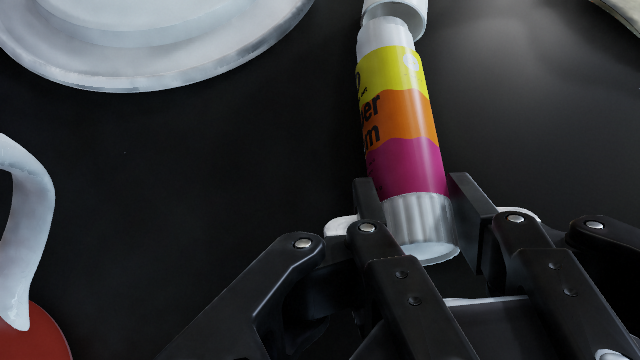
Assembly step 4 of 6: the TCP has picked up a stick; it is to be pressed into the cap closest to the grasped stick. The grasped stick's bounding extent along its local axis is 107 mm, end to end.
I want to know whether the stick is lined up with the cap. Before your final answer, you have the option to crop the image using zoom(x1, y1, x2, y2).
zoom(200, 0, 460, 260)
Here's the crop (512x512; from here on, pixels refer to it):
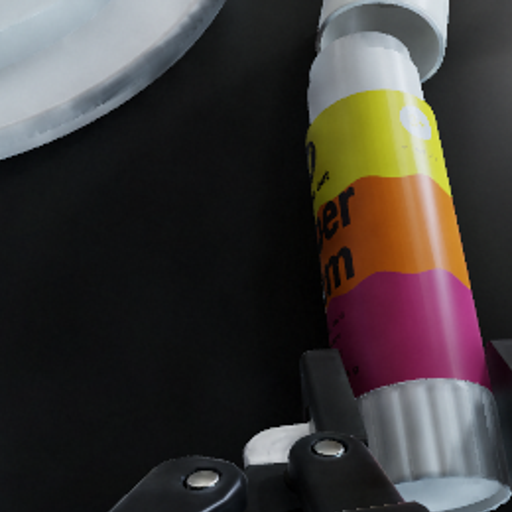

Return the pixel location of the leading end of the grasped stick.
(359, 69)

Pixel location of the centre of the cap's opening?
(379, 49)

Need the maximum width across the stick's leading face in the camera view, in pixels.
102 px

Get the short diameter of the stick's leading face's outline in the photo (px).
72 px

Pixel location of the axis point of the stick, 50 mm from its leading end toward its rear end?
(388, 243)

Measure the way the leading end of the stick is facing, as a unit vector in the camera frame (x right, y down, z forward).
[-0.06, -0.89, 0.46]

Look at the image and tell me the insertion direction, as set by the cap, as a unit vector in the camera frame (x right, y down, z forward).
[0.17, -0.89, 0.41]

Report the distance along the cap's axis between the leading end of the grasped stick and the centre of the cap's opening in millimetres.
4.4 mm

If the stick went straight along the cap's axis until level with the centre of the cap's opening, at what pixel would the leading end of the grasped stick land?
(361, 55)

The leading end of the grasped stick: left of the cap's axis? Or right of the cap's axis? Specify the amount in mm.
left, 3.9 mm

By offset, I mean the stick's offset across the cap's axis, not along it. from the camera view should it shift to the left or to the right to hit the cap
to the right

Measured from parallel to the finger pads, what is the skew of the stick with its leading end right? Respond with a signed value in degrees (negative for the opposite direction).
0

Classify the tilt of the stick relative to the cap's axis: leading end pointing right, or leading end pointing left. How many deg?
left, 13°

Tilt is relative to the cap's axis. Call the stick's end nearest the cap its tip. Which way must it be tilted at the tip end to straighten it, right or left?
right

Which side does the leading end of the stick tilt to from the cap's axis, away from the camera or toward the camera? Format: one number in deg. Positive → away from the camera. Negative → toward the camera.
2

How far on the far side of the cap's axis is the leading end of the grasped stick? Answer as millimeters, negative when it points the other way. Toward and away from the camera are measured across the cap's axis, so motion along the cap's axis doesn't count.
2.6

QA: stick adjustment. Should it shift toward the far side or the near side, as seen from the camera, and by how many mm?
Near side, 2.6 mm
